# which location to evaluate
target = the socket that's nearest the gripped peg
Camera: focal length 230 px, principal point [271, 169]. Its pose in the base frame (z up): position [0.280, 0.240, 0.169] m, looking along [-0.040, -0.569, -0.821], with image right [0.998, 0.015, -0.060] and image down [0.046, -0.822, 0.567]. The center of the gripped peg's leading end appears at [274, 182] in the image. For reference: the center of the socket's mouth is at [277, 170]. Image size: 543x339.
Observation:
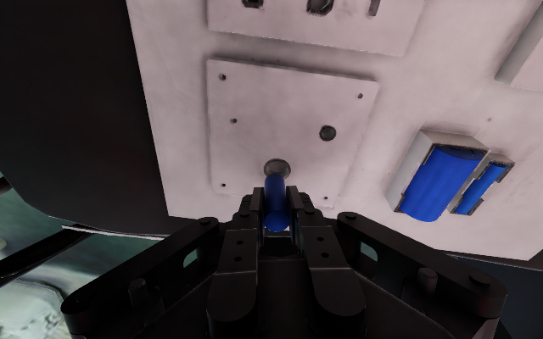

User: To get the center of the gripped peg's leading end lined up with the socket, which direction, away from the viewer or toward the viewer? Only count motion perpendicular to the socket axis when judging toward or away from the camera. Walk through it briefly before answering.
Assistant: Leading end at [274, 182], socket at [277, 170]
Gap along the axis ≈ 10.7 mm
Pushed straight in, it lands at [275, 174]
Its miss has a component of 4.8 px away from the viewer
Scale that way ≈ 0.99 px/mm
Offset = 4.8 / 0.99 = 4.8 mm
Answer: Toward

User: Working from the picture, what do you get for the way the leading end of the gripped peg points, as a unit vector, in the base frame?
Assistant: [-0.07, -0.17, -0.98]

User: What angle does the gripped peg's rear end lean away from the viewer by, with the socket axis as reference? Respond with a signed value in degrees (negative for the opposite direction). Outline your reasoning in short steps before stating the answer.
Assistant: Leading end at [274, 182]
30 mm back along its center line: [275, 203]
If it were straight, that would be at [272, 209]
The difference has a component of 5.5 px toward the viewer
At about 1.08 px/mm, that's 5.5 / 1.08 = 5.1 mm
Its rear end leans asin(5.1 / 30) = 10° that way, so its leading end points away from the viewer
Answer: -10
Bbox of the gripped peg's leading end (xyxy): [264, 173, 284, 191]
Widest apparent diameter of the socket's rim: 21 px
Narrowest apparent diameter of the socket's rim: 17 px
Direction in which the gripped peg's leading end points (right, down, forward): [-0.02, -0.42, 0.91]
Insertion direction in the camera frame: [0.06, -0.57, 0.82]
